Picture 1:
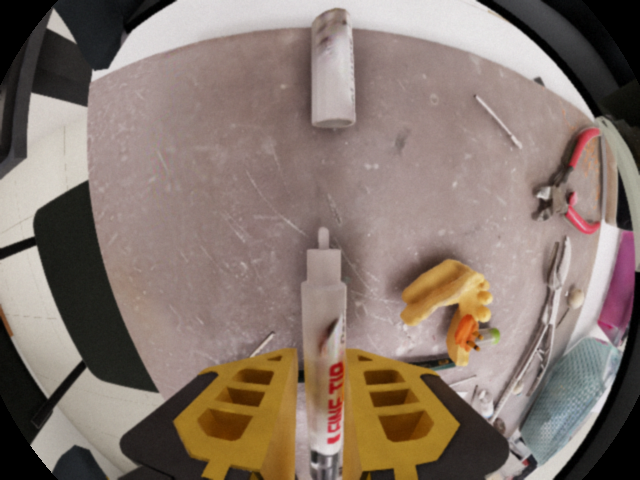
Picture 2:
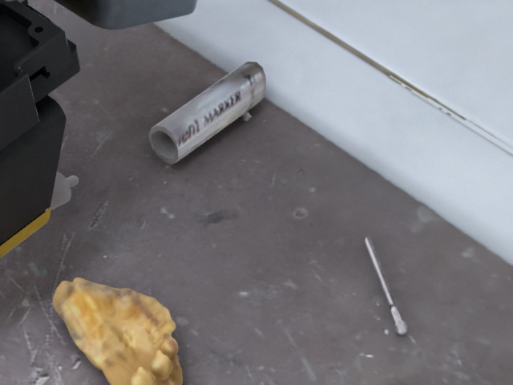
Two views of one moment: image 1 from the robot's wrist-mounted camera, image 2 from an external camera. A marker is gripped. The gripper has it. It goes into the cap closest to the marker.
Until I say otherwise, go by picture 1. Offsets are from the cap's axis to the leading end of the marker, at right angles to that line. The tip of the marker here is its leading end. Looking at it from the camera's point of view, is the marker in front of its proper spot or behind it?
front
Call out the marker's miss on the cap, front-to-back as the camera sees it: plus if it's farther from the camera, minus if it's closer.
-7.3 mm
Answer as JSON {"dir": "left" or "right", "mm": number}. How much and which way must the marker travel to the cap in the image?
{"dir": "right", "mm": 3.3}
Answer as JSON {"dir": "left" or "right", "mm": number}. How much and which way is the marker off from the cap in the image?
{"dir": "left", "mm": 3.3}
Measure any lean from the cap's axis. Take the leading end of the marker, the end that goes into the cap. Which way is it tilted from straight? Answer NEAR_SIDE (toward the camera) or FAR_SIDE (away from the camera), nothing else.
FAR_SIDE
